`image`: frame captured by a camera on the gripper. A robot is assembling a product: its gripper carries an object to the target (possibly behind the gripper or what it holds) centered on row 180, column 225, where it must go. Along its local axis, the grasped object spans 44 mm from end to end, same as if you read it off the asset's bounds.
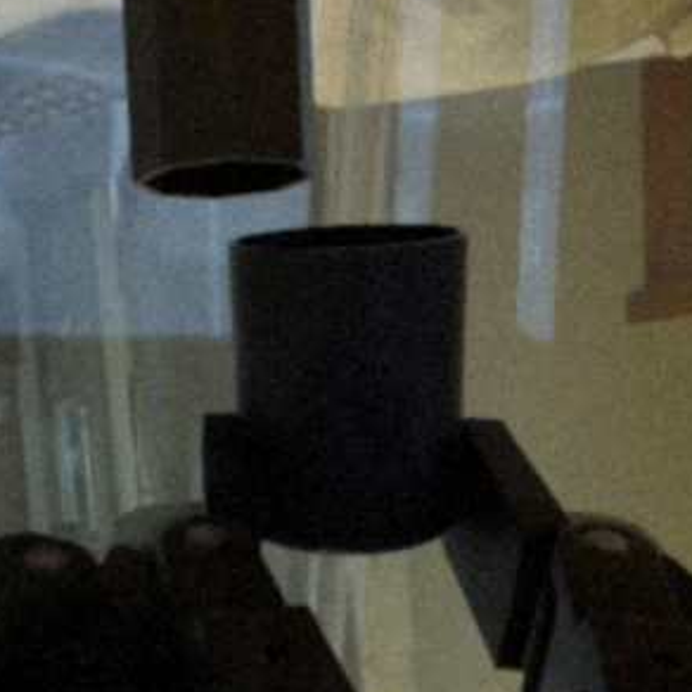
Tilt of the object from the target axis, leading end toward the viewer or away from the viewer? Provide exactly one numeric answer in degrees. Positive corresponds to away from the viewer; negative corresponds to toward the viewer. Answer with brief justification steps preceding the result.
If it were straight, the object would be seen about 81° from end-on
It's seen about 96° from end-on
Its rear end leans 96 - 81 = 15° away from the viewer, so its leading end points toward the viewer
Answer: -15
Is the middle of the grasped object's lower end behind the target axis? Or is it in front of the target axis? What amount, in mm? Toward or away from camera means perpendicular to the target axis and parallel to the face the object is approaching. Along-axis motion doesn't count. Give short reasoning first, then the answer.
Leading end at [345, 235], target at [225, 180]
Gap along the axis ≈ 11.5 mm
Pushed straight on, it lands at [342, 155]
Its miss has a component of 15.5 px toward the viewer
Scale that way ≈ 1.47 px/mm
Offset = 15.5 / 1.47 = 10.5 mm
Answer: 10.5 mm in front
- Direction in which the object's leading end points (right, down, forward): [-0.06, -0.95, -0.32]
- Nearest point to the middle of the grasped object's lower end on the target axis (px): [228, 254]
